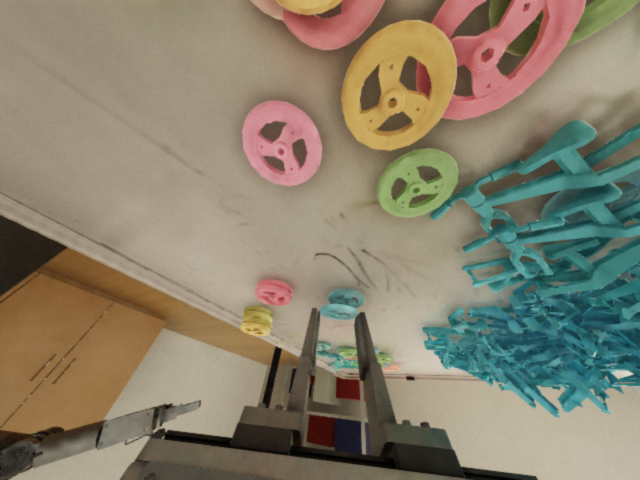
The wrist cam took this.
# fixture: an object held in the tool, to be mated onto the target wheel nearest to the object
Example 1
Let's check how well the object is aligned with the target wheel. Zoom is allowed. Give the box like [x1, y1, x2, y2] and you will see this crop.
[280, 250, 380, 350]
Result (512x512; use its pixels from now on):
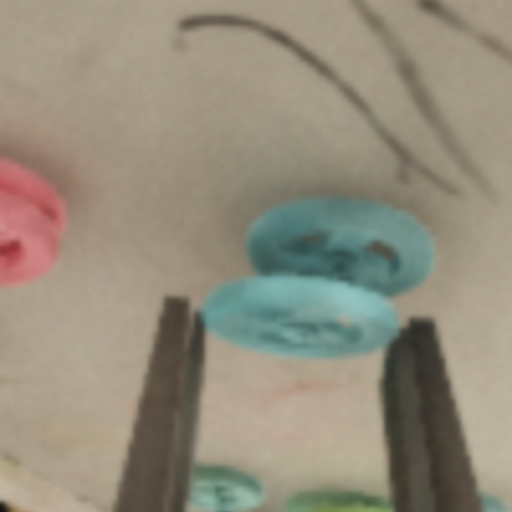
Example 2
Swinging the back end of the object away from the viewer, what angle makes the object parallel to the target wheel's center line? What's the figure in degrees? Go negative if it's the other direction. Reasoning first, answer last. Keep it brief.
If it were straight, the object would be seen about 66° from end-on
It's seen about 73° from end-on
Its back end leans 73 - 66 = 7° away from the viewer, so its leading end points toward the viewer
=> -7
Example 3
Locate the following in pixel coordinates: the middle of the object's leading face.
(299, 303)
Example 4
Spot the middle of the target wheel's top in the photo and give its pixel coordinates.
(338, 267)
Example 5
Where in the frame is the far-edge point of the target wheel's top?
(336, 307)
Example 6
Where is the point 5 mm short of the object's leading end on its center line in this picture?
(298, 336)
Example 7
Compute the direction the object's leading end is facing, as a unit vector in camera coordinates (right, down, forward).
[0.09, -0.79, 0.61]
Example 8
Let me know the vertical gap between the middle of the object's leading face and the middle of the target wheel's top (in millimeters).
6.3
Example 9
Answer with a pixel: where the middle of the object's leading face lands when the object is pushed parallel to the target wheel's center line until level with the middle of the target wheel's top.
(300, 265)
